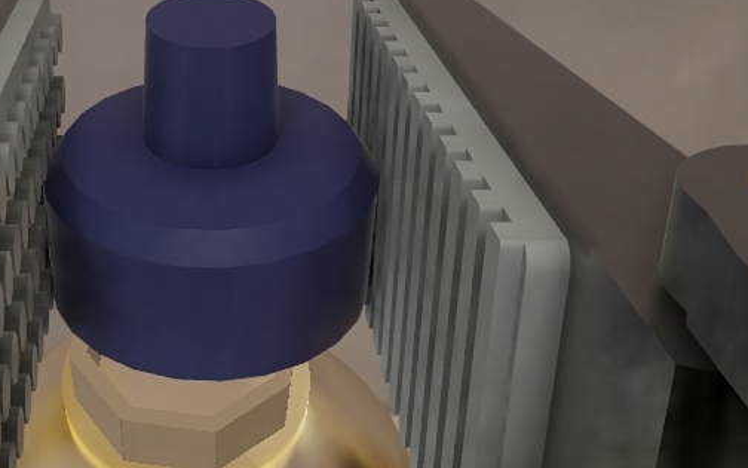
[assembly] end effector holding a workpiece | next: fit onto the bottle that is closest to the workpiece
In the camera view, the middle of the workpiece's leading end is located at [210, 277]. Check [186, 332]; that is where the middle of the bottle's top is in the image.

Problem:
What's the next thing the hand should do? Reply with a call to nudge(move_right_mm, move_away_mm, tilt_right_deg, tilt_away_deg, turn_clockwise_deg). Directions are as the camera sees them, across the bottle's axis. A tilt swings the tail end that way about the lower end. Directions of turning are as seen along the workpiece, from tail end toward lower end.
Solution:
nudge(-1.9, -0.2, 0, -16, 0)
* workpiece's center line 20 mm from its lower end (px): [210, 45]
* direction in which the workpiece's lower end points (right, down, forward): [0.00, 0.79, 0.61]
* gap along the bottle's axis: 7.3 mm
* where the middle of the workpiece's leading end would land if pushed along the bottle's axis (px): [209, 330]
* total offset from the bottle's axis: 1.9 mm
